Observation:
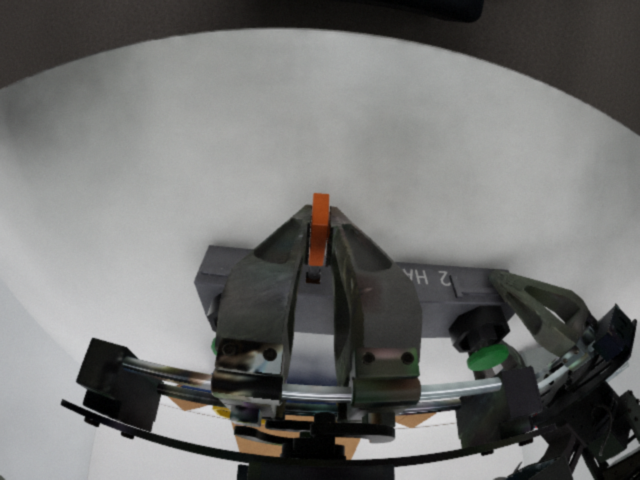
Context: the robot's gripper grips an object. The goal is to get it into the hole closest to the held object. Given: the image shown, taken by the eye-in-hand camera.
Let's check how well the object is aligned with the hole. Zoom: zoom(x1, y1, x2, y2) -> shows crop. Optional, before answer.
zoom(260, 220, 360, 320)
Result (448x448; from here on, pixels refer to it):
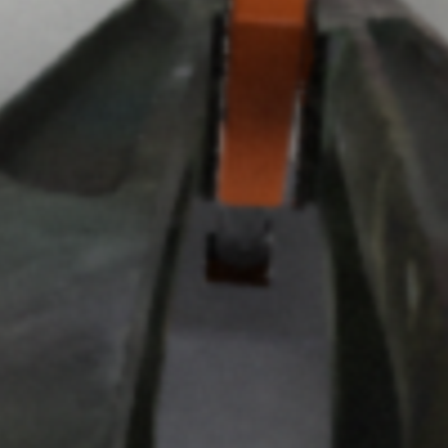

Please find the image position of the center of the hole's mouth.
[238, 259]

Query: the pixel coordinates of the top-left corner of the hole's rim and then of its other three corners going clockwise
[207, 232], [272, 238], [270, 287], [203, 282]

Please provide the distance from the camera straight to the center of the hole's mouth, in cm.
19.0 cm

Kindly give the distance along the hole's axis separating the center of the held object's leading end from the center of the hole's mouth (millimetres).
1.4

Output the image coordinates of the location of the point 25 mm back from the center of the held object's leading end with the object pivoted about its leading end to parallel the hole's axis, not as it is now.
[256, 117]

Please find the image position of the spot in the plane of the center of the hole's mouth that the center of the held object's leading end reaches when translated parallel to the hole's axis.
[241, 251]

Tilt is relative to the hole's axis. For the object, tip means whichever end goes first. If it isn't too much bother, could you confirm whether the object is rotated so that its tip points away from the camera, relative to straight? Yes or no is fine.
Yes

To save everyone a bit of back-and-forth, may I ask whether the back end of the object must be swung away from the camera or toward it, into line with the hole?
Away

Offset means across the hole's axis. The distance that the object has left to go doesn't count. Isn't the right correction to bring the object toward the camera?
Yes

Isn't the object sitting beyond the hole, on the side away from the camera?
Yes
